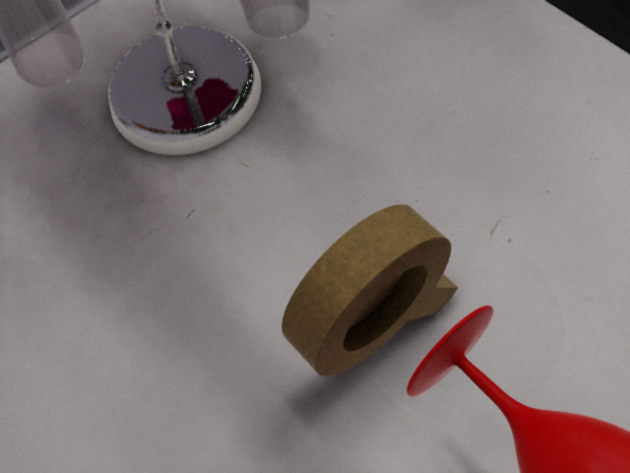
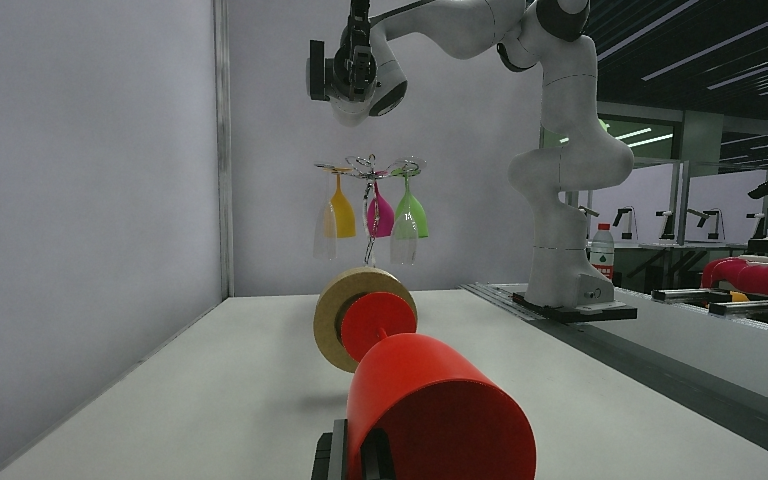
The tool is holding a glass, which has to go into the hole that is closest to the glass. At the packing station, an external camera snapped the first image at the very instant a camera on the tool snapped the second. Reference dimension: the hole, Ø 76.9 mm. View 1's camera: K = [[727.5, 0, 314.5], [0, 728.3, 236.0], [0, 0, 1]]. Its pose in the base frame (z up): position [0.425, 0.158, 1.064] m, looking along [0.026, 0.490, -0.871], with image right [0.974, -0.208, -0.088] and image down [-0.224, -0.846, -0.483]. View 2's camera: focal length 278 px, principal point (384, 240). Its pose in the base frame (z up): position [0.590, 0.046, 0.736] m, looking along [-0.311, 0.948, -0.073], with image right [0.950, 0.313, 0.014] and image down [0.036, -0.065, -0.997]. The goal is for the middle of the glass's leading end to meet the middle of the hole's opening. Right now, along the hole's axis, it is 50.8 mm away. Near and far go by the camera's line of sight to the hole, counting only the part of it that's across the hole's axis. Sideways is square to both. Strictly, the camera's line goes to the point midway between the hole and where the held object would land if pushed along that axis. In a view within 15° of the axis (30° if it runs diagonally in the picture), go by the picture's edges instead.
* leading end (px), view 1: (449, 350)
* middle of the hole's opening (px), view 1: (386, 309)
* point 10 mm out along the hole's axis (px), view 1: (396, 319)
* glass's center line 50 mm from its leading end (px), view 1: (510, 408)
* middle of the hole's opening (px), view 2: (367, 323)
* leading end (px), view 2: (379, 329)
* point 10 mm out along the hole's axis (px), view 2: (368, 326)
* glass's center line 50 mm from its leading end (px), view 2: (389, 351)
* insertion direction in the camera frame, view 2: [-0.18, -0.07, 0.98]
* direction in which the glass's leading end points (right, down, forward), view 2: [-0.19, -0.05, 0.98]
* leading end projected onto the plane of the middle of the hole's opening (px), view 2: (372, 312)
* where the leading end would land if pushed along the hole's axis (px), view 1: (392, 295)

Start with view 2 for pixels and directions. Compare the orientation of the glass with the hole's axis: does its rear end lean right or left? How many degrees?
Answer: right, 1°

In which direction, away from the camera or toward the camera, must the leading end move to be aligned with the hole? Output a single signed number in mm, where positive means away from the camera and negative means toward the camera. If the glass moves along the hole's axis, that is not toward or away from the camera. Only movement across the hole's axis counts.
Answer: 10

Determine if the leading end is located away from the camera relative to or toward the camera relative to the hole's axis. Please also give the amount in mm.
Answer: toward, 10 mm

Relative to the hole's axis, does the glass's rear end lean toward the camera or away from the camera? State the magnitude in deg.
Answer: toward, 1°
